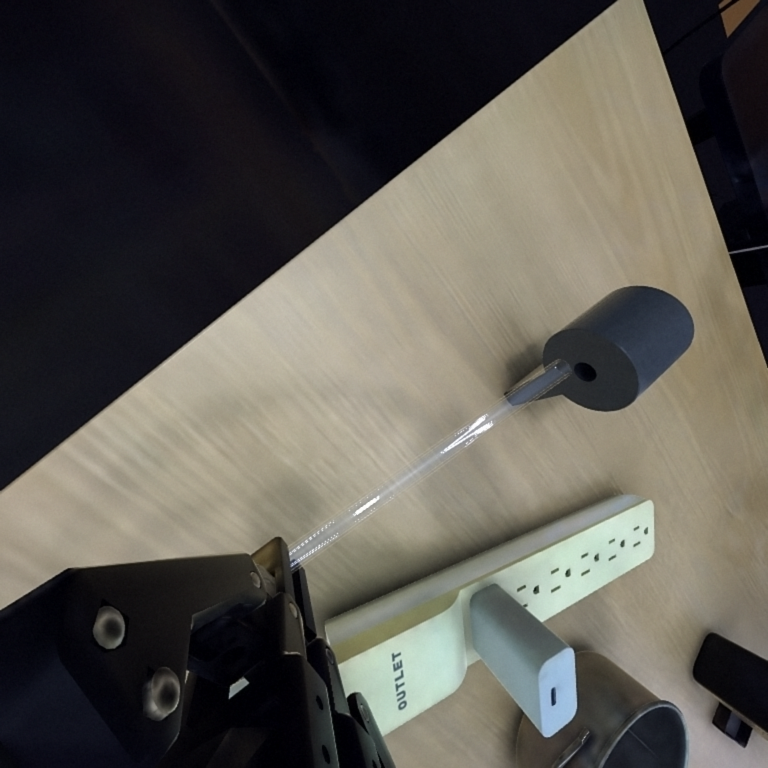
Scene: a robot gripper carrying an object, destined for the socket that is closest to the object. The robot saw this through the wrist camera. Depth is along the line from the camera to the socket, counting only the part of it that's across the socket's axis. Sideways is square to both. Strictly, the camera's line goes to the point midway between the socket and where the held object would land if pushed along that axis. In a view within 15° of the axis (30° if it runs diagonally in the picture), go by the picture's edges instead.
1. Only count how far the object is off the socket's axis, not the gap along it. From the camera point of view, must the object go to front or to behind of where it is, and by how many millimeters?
To front, 1.9 mm
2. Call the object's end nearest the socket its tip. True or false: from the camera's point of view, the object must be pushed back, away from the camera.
False
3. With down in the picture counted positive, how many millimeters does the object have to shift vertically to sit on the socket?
8.1 mm
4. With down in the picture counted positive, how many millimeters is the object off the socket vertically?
-8.1 mm
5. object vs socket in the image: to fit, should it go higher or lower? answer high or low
low
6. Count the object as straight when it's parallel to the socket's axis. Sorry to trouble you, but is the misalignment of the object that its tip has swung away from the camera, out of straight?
No
